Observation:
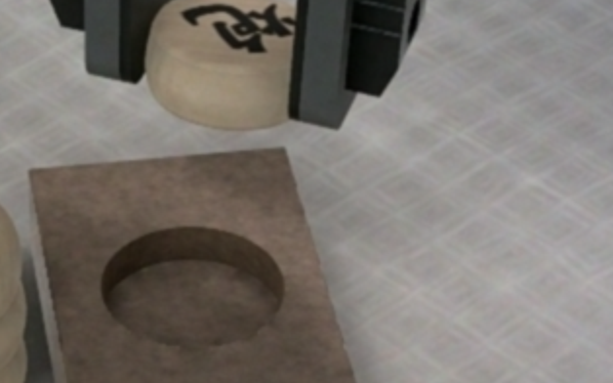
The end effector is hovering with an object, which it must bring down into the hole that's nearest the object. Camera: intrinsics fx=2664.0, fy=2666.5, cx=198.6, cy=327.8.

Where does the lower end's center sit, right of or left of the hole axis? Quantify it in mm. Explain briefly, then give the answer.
Lower end at (229, 92), hole at (192, 285)
Gap along the axis ≈ 28.1 mm
Pushed straight in, it lands at (224, 245)
Its miss has a component of 31.3 px right
Scale that way ≈ 6.82 px/mm
Offset = 31.3 / 6.82 = 4.6 mm
Answer: 4.6 mm right
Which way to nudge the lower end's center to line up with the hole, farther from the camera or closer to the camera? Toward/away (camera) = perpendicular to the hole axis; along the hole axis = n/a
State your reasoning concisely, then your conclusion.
Lower end at (229, 92), hole at (192, 285)
Gap along the axis ≈ 28.1 mm
Pushed straight in, it lands at (224, 245)
Its miss has a component of 40.9 px farther from the camera
Scale that way ≈ 4.44 px/mm
Offset = 40.9 / 4.44 = 9.2 mm
Answer: Closer
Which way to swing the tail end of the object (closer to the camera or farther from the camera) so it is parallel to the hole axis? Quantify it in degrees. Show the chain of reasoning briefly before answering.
If it were straight, the object would be seen about 53° from end-on
It's seen about 61° from end-on
Its tail end leans 61 - 53 = 8° farther from the camera, so its lower end points closer to the camera
Answer: 8° closer
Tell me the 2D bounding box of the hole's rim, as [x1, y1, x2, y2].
[100, 226, 284, 347]
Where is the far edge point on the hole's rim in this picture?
(194, 226)
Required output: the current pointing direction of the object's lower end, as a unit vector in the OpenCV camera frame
[-0.07, 0.82, 0.56]
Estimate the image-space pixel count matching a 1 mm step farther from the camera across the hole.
4.5
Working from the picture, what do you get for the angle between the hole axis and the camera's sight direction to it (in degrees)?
49
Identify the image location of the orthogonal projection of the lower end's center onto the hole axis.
(195, 132)
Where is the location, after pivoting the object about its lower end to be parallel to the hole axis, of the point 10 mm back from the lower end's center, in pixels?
(231, 34)
